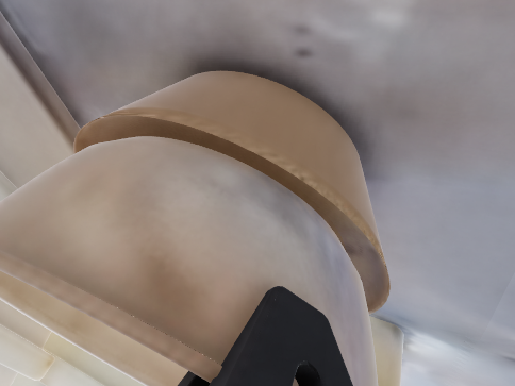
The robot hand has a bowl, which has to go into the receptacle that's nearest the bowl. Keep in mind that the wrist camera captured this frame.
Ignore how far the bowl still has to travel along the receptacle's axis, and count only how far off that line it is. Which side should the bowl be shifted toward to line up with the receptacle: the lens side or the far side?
the far side
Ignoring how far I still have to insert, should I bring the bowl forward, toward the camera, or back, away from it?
I should bring it back.
